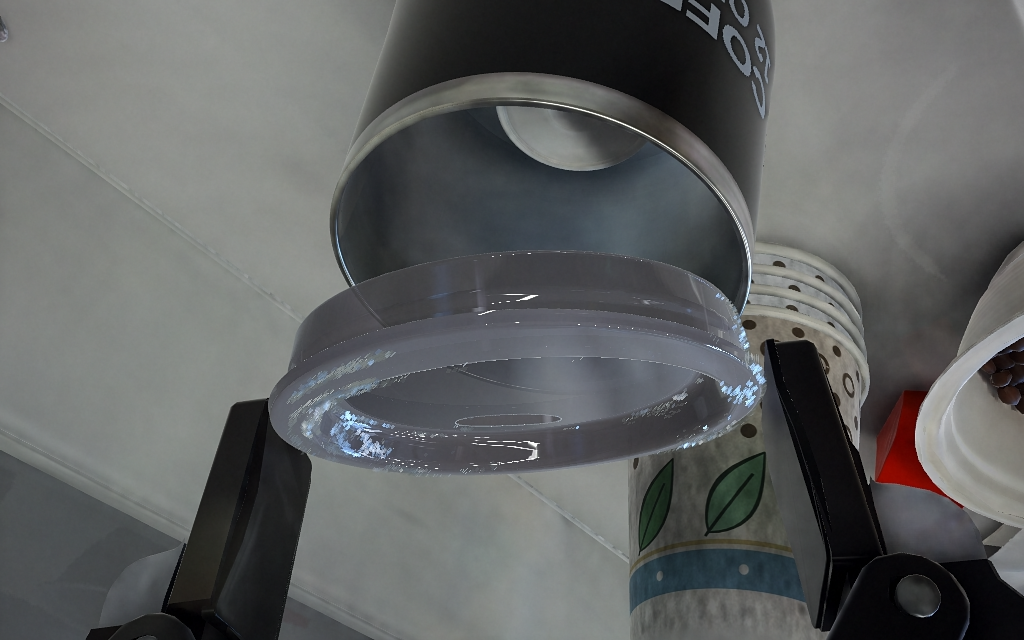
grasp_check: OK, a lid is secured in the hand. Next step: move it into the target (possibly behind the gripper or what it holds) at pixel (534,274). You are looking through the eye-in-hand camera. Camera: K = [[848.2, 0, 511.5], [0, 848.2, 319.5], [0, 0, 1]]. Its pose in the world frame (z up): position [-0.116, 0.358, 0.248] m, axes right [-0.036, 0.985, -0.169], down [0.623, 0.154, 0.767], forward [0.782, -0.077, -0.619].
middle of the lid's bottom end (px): [516, 342]
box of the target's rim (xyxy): [337, 107, 743, 391]
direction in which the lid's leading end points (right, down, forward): [-0.06, -0.93, 0.36]
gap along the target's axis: 19.4 mm
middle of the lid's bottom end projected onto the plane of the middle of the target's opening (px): [534, 259]
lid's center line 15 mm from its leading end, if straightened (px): [501, 416]
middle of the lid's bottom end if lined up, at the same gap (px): [517, 356]

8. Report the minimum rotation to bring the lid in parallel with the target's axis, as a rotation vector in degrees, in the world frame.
[14, -17, 0]

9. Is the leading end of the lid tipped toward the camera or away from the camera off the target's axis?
toward

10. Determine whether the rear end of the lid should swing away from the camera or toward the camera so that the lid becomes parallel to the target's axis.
toward

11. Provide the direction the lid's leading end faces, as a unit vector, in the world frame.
[-0.29, -0.23, -0.93]

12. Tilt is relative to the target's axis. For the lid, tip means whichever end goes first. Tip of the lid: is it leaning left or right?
Left.

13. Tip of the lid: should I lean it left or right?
Right.

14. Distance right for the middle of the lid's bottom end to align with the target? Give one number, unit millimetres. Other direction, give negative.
0.6

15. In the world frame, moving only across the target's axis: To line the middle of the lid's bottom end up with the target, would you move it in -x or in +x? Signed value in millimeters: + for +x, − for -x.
4.0

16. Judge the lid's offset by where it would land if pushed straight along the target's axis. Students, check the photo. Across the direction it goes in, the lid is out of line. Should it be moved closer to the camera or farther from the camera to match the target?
Farther

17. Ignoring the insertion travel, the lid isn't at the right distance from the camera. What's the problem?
It's too close to the camera.

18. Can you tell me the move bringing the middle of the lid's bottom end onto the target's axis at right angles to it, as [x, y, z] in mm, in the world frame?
[4.0, 0.3, 0.0]

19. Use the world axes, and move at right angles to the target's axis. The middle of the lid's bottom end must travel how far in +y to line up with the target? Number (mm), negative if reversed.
0.3
